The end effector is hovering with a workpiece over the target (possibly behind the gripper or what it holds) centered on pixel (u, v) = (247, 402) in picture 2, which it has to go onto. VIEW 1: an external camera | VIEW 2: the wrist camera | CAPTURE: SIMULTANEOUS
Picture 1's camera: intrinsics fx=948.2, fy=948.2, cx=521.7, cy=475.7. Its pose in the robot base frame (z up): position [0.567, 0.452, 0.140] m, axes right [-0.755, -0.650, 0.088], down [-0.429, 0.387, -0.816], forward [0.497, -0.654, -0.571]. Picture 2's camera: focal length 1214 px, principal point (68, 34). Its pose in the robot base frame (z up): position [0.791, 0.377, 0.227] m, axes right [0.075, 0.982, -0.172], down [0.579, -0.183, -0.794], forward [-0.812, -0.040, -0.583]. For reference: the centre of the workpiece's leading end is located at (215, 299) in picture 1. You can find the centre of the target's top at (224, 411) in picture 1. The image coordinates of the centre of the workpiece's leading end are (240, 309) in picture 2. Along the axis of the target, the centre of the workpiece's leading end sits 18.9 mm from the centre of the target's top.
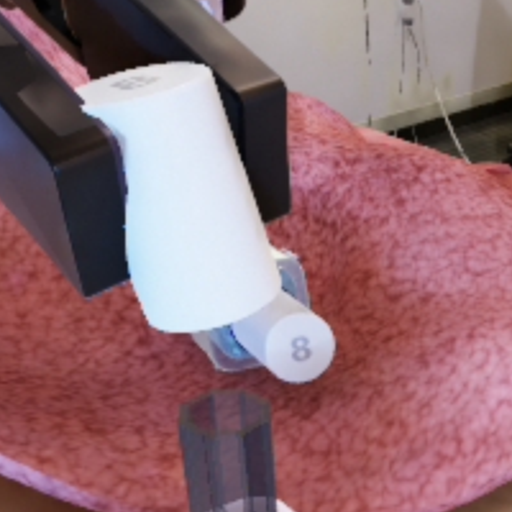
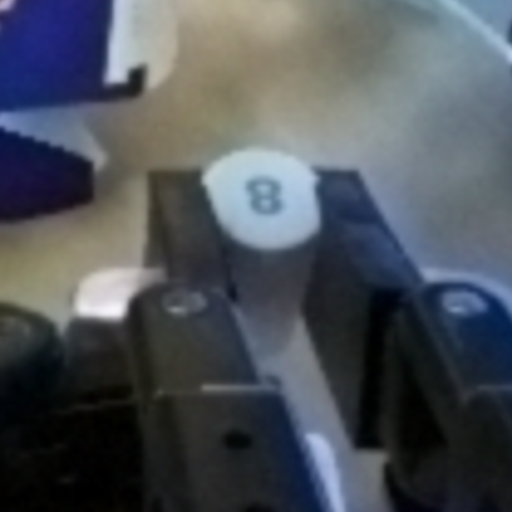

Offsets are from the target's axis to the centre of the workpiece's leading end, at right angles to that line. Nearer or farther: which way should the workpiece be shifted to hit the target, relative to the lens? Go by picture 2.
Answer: Nearer
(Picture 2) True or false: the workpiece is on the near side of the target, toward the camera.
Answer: False
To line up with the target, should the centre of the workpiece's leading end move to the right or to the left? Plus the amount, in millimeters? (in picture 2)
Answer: left, 1.0 mm
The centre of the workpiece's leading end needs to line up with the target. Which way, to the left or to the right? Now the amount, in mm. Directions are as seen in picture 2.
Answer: left, 1.0 mm
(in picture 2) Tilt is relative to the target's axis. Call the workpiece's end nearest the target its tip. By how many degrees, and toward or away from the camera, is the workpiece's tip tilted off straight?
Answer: 8 degrees, away from the camera.
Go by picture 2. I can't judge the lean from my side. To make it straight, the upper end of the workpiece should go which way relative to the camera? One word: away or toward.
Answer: away
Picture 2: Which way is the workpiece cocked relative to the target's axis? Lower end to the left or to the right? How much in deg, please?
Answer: left, 11°
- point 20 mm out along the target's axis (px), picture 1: (210, 283)
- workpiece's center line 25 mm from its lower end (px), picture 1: (142, 104)
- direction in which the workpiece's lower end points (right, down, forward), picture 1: [0.14, 0.79, 0.60]
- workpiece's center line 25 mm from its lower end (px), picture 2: (262, 207)
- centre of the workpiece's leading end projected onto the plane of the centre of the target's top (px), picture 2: (251, 388)
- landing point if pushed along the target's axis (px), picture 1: (228, 421)
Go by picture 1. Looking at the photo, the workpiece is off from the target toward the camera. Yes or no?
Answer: Yes
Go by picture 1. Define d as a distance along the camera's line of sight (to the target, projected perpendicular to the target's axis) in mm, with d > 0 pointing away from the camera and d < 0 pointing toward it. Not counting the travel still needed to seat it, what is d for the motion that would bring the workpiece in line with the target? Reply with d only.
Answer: 2.7
